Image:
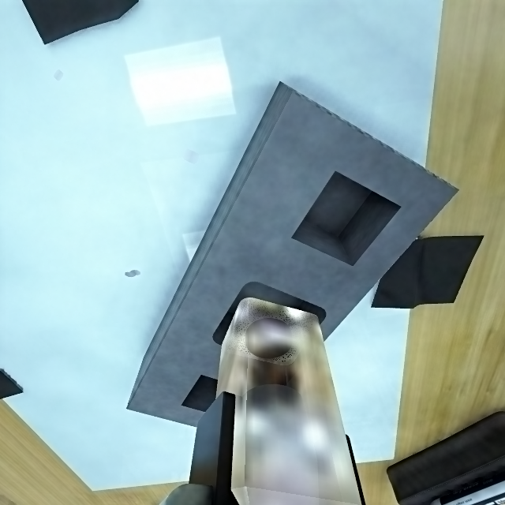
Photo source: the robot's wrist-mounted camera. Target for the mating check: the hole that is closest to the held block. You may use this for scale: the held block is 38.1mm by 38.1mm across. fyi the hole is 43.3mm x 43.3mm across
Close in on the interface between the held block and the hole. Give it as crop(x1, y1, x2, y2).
crop(150, 205, 450, 505)
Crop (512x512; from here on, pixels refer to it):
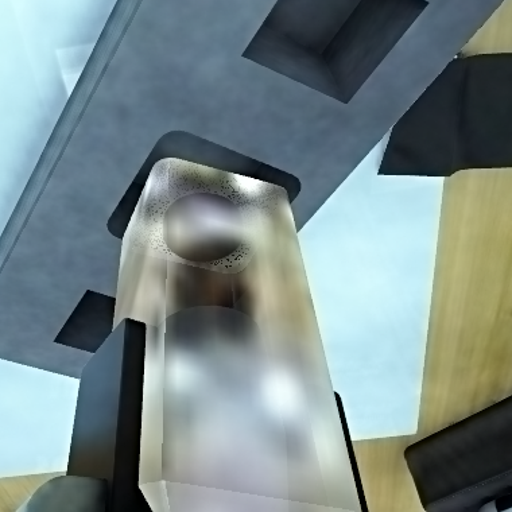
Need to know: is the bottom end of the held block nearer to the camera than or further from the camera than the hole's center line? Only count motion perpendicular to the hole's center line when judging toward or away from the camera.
Further
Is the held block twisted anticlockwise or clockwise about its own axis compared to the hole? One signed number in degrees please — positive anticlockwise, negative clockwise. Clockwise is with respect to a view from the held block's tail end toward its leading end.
8
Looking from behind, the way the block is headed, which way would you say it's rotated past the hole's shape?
Counterclockwise.
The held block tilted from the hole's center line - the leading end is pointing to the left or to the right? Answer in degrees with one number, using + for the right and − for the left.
1
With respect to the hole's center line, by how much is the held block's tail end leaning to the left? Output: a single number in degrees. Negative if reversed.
1
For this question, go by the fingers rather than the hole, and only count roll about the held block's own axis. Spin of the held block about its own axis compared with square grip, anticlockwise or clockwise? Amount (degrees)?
11° anticlockwise
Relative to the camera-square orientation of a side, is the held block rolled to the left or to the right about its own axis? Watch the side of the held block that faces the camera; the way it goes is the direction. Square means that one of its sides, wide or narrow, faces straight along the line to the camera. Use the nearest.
Right
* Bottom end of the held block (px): [202, 217]
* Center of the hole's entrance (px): [202, 207]
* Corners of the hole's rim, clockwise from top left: [168, 124], [309, 181], [229, 275], [100, 232]
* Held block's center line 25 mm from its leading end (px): [206, 295]
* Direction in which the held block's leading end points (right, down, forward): [0.01, -0.54, 0.84]
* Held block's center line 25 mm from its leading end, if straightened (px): [208, 294]
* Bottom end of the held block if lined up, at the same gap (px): [202, 213]
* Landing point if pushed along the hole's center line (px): [201, 212]
